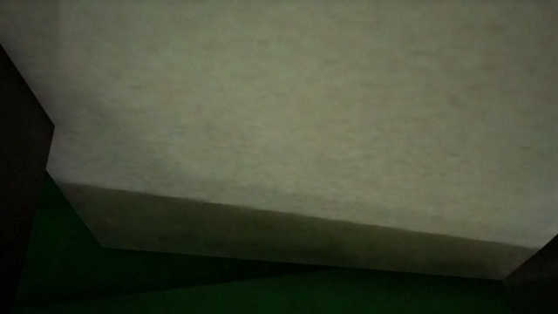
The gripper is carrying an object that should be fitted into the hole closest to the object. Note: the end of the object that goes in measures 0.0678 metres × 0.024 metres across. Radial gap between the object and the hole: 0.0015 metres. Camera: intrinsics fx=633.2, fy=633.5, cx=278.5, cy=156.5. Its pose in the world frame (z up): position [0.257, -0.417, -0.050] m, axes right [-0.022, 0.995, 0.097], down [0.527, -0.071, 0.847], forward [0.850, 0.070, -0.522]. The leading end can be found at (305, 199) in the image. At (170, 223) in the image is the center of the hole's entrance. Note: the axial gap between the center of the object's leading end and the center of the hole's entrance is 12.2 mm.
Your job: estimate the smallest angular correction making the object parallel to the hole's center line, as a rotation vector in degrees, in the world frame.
[1, -5, 5]

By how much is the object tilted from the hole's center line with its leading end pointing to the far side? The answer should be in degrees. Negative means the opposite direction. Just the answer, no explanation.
6

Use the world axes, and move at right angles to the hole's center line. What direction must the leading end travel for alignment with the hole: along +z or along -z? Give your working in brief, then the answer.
Move right ≈ -25.0 mm, along [-0.11, 0.97, -0.22]
Move to the far side ≈ 10.8 mm, along [0.02, -0.22, -0.97]
z: -25.0 × -0.22 + 10.8 × -0.97 = -5.0 mm
Final answer: -z

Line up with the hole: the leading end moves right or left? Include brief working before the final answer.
Leading end at (305, 199), hole at (170, 223)
Gap along the axis ≈ 12.2 mm
Pushed straight in, it lands at (308, 228)
Its miss has a component of 129.4 px right
Scale that way ≈ 5.17 px/mm
Offset = 129.4 / 5.17 = 25.0 mm
Final answer: left

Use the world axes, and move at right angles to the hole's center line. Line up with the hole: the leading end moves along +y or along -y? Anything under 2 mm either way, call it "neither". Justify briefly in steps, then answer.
Move right ≈ -25.0 mm, along [-0.11, 0.97, -0.22]
Move to the far side ≈ 10.8 mm, along [0.02, -0.22, -0.97]
y: -25.0 × 0.97 + 10.8 × -0.22 = -26.6 mm
Final answer: -y

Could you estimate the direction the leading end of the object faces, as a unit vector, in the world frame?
[1.00, 0.03, -0.09]

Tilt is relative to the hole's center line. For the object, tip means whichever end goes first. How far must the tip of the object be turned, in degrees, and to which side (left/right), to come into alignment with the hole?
3 degrees, right

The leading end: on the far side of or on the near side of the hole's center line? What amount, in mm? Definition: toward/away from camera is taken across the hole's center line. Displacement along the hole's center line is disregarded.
10.8 mm to the near side

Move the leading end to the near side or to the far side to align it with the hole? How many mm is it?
10.8 mm to the far side

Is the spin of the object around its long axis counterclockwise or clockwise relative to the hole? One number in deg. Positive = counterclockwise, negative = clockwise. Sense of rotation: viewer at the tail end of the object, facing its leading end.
-10

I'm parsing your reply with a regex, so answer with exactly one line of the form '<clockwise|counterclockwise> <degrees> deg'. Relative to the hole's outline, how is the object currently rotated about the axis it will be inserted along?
clockwise 10 deg

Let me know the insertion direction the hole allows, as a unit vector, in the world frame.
[0.99, 0.11, 0.00]

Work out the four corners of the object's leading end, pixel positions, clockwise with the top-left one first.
(128, 126), (494, 153), (504, 281), (101, 250)

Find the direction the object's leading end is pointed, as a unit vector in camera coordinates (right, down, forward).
[0.00, 0.45, 0.90]

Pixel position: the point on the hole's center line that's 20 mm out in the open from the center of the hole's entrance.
(143, 172)

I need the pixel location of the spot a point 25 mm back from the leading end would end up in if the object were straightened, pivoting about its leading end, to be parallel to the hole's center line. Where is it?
(296, 119)
